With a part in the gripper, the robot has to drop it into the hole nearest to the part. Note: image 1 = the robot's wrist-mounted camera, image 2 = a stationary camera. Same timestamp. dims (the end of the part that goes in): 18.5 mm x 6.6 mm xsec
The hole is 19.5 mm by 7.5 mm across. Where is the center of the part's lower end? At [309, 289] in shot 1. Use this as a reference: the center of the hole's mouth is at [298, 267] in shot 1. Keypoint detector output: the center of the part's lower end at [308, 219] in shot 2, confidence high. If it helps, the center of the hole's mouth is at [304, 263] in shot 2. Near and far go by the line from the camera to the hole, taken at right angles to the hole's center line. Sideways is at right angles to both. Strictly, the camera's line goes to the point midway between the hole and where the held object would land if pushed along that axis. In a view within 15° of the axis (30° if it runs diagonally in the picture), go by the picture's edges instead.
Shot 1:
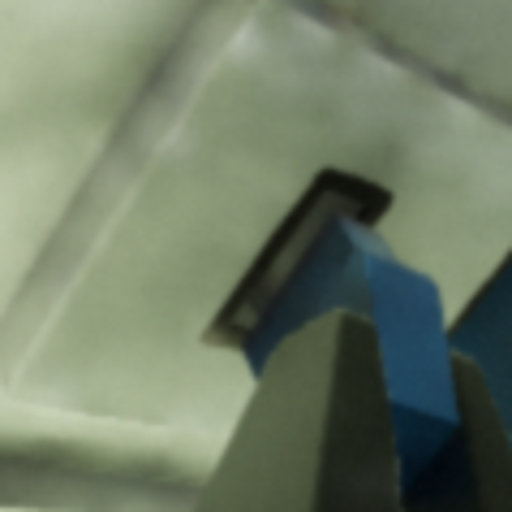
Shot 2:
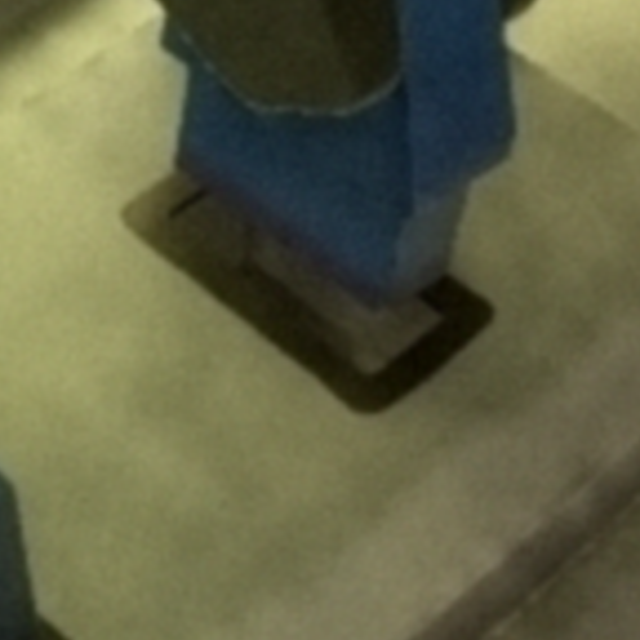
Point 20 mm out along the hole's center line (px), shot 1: [390, 391]
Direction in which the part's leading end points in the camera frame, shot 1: [-0.36, -0.57, 0.74]
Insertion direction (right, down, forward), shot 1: [-0.52, -0.63, 0.58]
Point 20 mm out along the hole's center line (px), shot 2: [301, 47]
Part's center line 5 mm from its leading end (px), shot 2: [320, 159]
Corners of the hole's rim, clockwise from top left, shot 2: [163, 214], [245, 156], [451, 312], [368, 378]
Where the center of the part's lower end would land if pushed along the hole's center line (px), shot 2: [308, 256]
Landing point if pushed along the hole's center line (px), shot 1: [293, 268]
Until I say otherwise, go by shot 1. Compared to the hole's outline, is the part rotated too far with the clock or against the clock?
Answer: against
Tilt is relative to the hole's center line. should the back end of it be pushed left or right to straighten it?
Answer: right
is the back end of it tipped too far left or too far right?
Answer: left
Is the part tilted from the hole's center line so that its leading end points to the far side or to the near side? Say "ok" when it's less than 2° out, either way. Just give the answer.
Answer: Far side
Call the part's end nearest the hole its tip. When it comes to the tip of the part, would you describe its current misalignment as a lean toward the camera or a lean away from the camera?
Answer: Away
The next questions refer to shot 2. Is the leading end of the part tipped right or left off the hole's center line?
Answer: Left
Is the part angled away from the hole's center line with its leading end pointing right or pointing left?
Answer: Left
